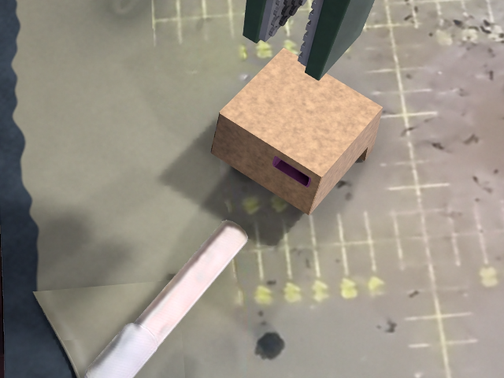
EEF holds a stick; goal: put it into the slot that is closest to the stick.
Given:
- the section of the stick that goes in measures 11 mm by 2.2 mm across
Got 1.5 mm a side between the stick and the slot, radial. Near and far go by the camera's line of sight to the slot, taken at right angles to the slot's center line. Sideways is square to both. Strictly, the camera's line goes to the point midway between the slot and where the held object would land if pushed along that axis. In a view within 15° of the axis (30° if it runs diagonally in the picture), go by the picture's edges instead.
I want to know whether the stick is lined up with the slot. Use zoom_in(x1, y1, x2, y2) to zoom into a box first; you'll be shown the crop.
zoom_in(110, 110, 330, 330)
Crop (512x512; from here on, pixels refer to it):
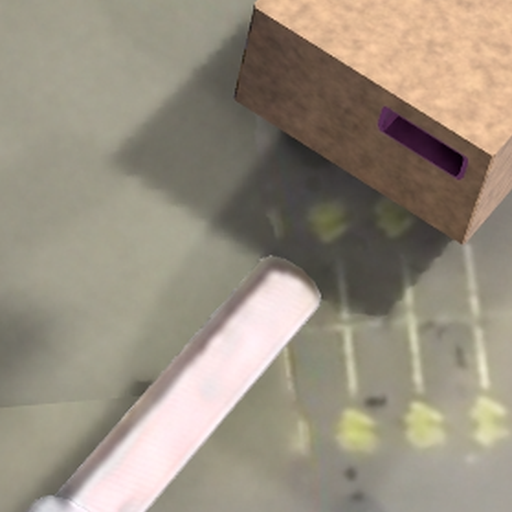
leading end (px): [300, 271]
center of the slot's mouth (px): [422, 143]
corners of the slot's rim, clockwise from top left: [387, 108], [464, 157], [457, 178], [381, 130]
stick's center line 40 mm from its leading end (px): [141, 456]
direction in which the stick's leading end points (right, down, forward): [0.55, -0.63, 0.55]
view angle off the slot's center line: 52 degrees
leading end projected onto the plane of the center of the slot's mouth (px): [391, 169]
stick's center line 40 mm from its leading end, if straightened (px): [141, 447]
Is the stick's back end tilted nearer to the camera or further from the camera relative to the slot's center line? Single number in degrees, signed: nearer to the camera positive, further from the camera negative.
-2
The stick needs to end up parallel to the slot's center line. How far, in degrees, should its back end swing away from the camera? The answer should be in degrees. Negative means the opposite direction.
-2
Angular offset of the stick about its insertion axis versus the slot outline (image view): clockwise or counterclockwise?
clockwise
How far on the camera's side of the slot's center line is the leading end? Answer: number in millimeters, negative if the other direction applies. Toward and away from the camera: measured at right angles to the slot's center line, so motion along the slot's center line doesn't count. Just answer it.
-10.0
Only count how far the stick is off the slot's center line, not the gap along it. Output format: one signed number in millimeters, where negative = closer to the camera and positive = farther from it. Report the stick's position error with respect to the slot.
10.0
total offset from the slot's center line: 10.0 mm
